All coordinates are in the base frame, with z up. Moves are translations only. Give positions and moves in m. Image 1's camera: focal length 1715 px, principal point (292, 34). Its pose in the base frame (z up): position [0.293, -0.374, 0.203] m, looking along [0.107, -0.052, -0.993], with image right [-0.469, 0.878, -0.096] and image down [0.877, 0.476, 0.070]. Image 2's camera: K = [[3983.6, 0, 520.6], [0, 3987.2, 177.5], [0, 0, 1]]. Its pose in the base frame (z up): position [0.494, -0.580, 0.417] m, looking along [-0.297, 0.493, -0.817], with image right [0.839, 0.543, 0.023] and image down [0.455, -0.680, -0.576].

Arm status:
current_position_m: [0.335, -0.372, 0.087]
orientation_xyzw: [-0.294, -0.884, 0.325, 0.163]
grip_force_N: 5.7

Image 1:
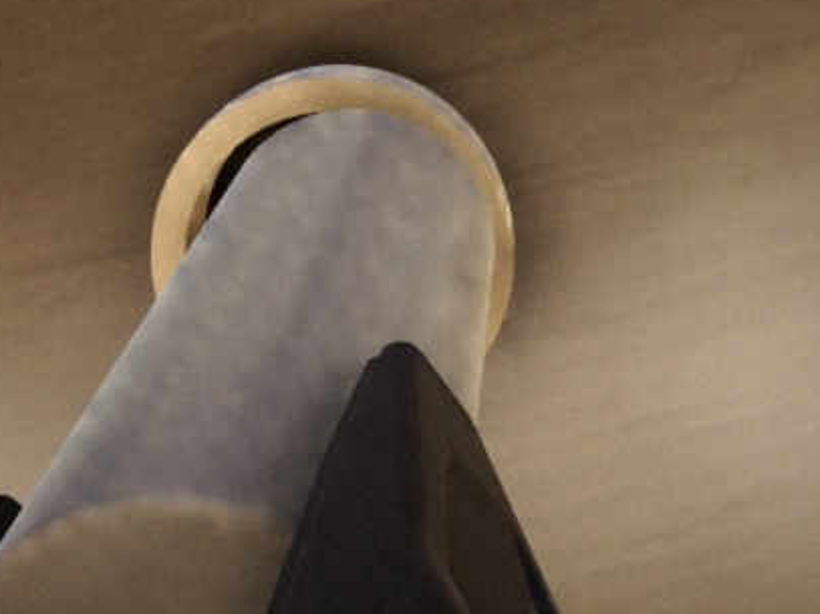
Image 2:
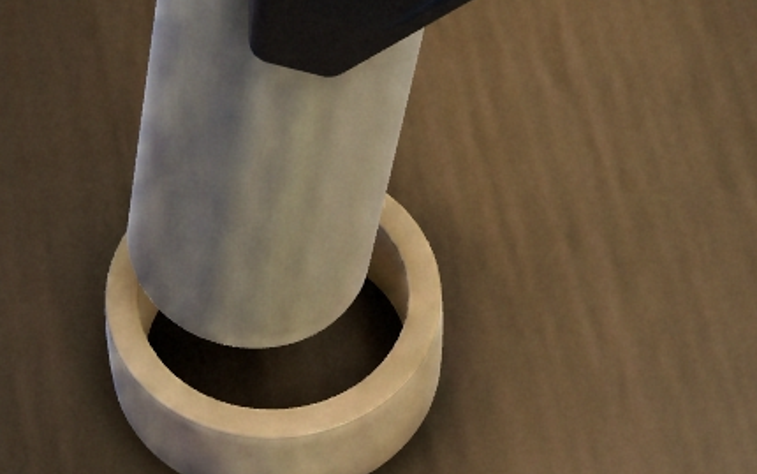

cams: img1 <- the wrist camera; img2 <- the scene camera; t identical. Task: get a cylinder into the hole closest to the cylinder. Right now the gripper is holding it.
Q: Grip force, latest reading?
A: 5.7 N

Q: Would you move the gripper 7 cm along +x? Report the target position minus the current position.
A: [0.070, 0.000, 0.000]

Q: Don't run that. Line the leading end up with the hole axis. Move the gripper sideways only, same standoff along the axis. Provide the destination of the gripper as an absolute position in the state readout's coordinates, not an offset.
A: [0.339, -0.373, 0.087]
